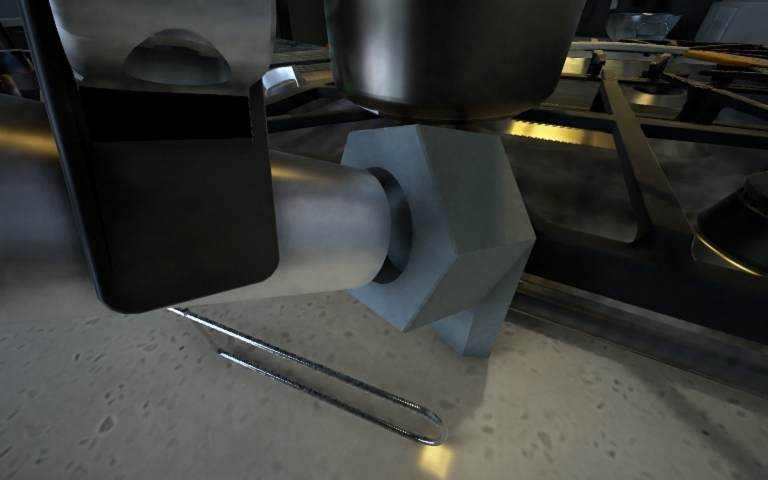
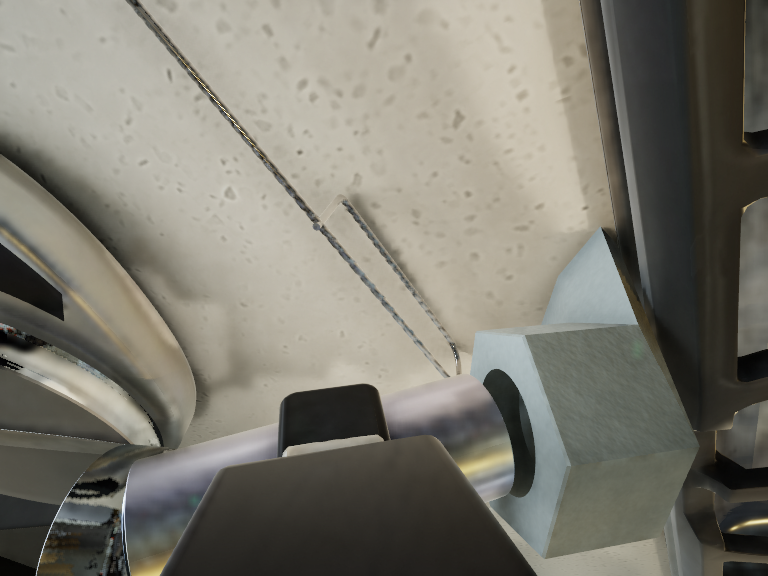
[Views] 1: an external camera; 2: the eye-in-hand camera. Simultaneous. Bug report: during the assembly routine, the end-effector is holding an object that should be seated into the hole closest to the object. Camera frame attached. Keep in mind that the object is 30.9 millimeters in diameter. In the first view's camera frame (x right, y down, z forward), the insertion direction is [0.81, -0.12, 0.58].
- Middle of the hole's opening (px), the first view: (373, 226)
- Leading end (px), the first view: (351, 228)
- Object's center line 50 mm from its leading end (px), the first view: (82, 215)
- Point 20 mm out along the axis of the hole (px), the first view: (303, 234)
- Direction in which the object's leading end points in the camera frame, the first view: [0.76, 0.02, 0.65]
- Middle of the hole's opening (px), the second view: (504, 430)
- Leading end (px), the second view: (480, 433)
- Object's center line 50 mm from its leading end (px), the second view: (284, 493)
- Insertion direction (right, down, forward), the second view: [0.98, -0.07, 0.19]
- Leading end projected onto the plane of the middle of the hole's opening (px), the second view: (504, 429)
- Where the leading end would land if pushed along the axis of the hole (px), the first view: (373, 226)

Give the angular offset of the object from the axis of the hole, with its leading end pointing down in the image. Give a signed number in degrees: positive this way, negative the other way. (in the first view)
+7

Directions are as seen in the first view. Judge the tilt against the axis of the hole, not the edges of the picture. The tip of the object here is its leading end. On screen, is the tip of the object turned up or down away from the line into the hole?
down

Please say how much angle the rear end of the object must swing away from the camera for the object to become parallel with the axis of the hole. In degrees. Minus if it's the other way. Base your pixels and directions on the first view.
+5

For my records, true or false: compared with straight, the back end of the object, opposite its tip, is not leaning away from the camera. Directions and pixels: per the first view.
True
